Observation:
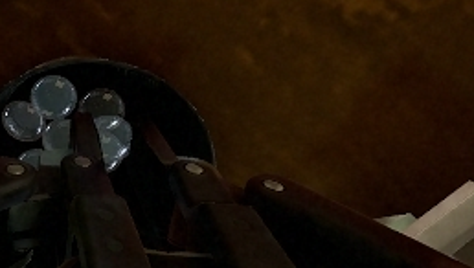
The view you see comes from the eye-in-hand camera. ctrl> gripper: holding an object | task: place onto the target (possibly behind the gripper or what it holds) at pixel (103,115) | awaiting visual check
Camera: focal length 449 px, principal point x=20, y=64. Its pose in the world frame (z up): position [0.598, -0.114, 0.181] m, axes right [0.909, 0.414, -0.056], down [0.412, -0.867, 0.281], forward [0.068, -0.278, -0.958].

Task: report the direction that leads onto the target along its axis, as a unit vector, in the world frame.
[0.00, 0.00, -1.00]
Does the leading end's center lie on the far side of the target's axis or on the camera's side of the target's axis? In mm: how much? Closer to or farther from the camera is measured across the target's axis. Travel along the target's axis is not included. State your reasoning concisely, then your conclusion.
Leading end at x=106, y=134, target at x=103, y=115
Gap along the axis ≈ 12.1 mm
Pushed straight on, it lands at x=102, y=121
Its miss has a component of 5.4 px away from the camera
Scale that way ≈ 2.3 px/mm
Offset = 5.4 / 2.3 = 2.3 mm
Answer: 2.3 mm to the far side
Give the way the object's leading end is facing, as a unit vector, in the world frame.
[-0.06, 0.07, -1.00]
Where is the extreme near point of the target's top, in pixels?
x=99, y=102
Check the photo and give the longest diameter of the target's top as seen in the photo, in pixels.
29
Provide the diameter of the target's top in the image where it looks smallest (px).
26
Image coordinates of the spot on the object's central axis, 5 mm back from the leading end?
x=108, y=141
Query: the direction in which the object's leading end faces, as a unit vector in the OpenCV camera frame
[0.04, -0.37, 0.93]
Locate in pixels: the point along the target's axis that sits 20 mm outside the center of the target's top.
x=109, y=137
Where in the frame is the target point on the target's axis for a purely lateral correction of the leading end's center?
x=106, y=128
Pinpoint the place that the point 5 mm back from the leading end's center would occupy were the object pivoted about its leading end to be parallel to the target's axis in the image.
x=108, y=140
